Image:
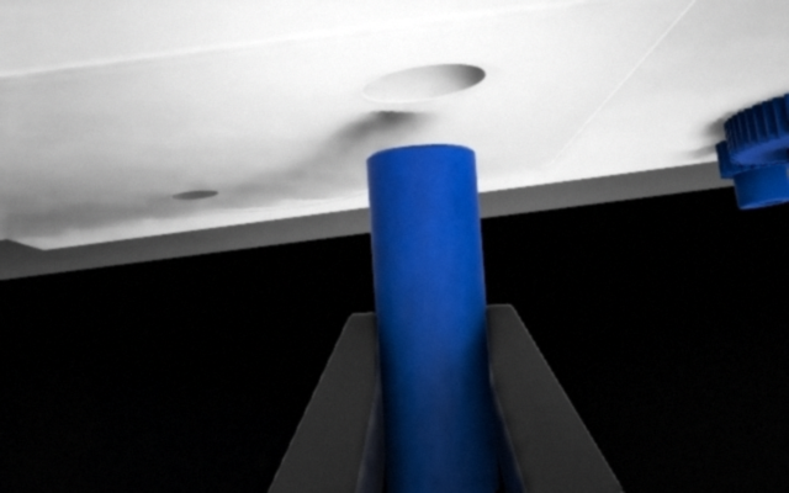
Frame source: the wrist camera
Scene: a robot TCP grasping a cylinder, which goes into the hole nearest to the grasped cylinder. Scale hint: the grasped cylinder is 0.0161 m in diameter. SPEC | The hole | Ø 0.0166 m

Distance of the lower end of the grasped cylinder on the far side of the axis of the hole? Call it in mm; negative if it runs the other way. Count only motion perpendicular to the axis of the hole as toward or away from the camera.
11
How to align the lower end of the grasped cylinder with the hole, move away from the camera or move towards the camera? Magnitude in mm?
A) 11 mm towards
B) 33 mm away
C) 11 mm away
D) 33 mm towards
A
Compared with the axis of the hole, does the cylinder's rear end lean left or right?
Left
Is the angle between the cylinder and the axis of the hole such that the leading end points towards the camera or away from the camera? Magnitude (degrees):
2 deg towards
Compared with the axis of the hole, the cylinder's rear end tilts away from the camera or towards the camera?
Away
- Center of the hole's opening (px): (423, 85)
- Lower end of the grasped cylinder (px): (420, 153)
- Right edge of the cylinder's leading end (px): (474, 149)
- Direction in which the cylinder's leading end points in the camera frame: [-0.06, -1.00, 0.07]
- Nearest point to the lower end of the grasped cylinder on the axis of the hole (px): (430, 135)
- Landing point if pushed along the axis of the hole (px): (413, 107)
